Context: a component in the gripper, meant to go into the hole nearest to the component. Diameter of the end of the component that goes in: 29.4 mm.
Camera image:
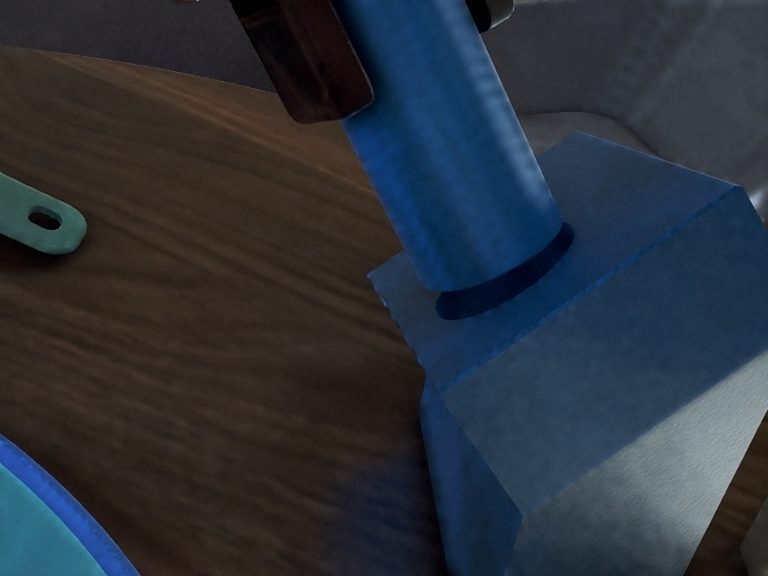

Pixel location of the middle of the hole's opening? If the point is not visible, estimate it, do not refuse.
(503, 269)
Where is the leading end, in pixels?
(491, 251)
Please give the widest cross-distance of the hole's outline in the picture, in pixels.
161 px
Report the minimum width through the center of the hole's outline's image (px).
54 px
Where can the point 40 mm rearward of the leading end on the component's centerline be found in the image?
(400, 61)
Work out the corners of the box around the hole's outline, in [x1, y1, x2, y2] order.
[435, 221, 574, 320]
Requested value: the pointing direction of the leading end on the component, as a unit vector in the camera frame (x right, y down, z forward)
[0.44, 0.84, 0.31]
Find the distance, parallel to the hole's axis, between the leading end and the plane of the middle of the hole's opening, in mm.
4.6 mm
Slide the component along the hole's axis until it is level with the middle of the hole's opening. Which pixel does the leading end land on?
(503, 270)
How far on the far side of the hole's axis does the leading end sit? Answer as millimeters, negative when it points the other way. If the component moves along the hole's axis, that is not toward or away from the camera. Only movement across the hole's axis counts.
-0.6
